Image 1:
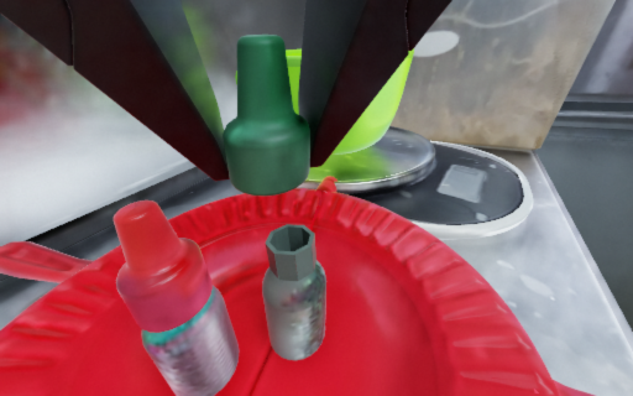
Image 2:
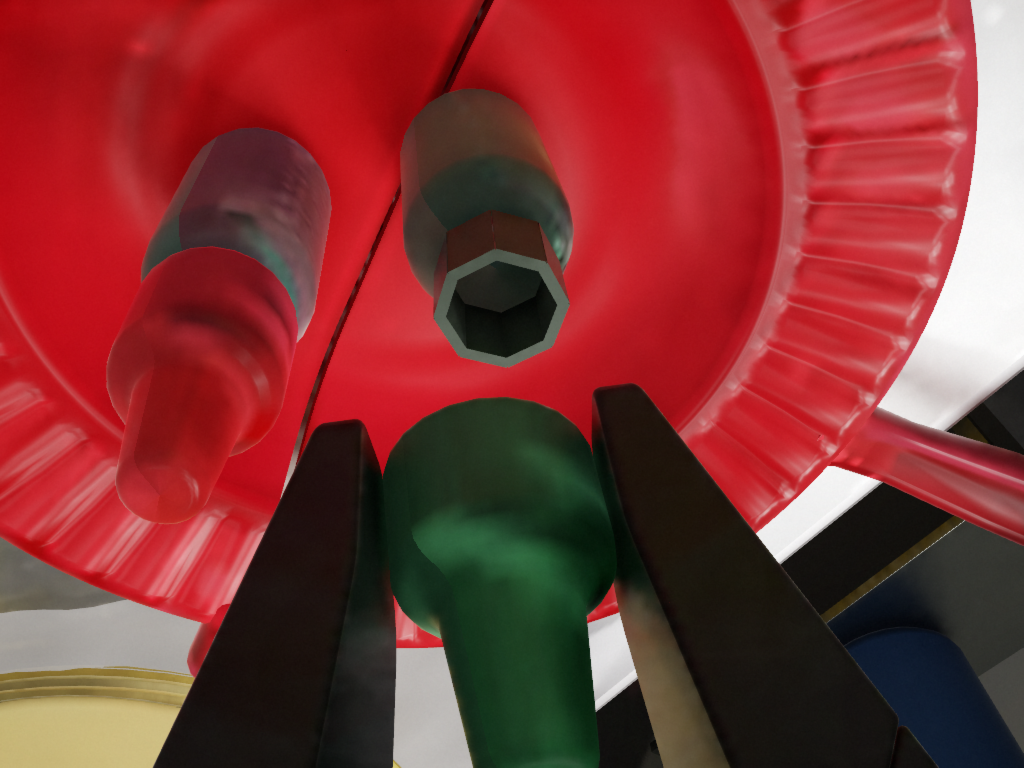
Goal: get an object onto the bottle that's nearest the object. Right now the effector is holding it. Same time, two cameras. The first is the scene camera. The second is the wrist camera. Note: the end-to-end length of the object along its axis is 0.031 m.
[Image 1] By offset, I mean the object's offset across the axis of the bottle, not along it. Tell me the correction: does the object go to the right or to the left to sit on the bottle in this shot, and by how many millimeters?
To the right, 2.8 millimeters

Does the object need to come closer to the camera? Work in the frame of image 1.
No.

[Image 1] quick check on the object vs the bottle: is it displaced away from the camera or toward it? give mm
toward the camera, 3.7 mm

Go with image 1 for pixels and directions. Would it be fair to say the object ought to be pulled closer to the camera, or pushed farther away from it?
pushed

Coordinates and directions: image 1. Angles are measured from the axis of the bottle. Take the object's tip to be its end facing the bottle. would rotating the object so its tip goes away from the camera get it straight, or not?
no
